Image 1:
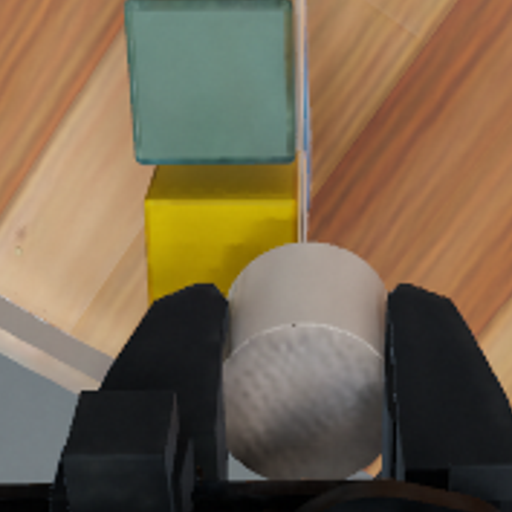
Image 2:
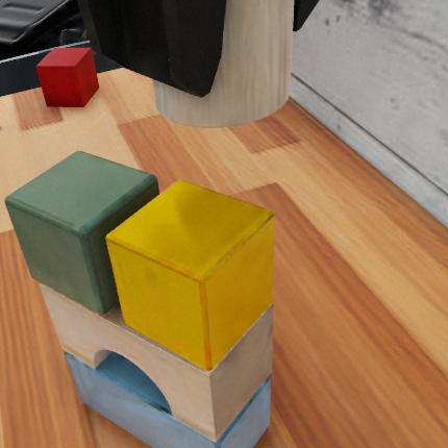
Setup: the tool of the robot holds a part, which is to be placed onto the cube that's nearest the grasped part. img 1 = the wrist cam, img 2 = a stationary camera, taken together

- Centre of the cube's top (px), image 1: (221, 270)
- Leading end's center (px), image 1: (309, 317)
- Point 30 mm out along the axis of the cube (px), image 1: (207, 347)
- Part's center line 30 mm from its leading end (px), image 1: (306, 408)
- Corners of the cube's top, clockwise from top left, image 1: (140, 199), (297, 201), (298, 338), (148, 337)
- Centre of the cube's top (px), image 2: (189, 222)
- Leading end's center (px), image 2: (221, 96)
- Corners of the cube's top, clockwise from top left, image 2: (101, 235), (178, 175), (277, 208), (202, 281)
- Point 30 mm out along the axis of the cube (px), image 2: (176, 94)
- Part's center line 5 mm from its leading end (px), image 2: (220, 73)
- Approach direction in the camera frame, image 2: [0.13, 0.73, 0.67]
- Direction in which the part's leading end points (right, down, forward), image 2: [0.12, 0.73, 0.67]
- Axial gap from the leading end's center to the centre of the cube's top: 22.2 mm
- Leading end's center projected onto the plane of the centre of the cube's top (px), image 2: (225, 184)
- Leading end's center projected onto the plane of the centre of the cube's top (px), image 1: (311, 263)

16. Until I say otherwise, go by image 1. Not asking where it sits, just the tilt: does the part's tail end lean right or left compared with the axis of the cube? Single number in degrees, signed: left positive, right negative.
0

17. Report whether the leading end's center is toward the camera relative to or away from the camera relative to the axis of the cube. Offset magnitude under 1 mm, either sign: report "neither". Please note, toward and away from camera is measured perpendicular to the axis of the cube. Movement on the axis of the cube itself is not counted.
Toward

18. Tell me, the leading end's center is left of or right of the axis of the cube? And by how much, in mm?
Right, 16.2 mm
